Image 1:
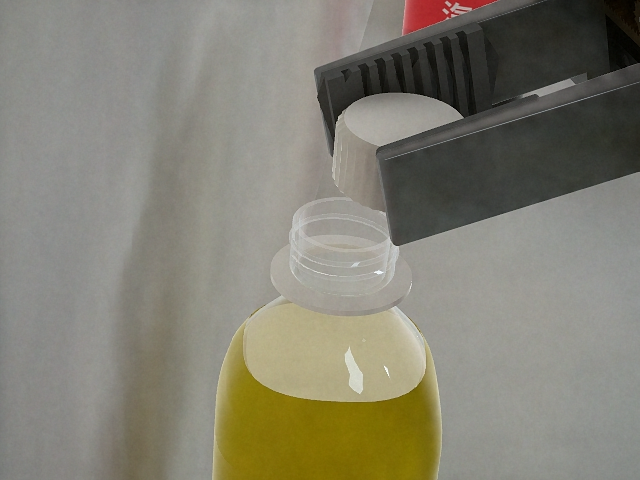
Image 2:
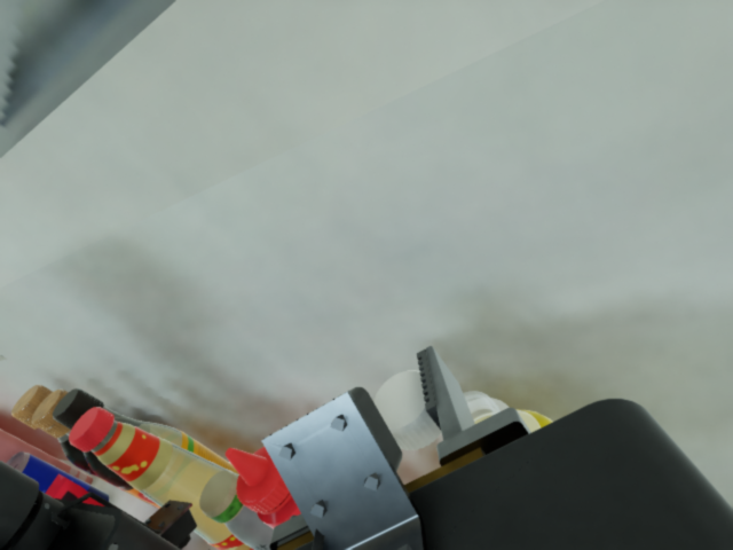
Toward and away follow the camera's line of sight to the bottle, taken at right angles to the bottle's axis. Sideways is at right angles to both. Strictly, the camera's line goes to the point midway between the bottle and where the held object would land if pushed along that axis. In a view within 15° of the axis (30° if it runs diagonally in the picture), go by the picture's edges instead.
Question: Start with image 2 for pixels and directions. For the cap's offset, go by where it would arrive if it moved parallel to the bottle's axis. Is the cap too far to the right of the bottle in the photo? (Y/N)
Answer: N
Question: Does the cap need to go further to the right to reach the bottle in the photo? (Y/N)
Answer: Y
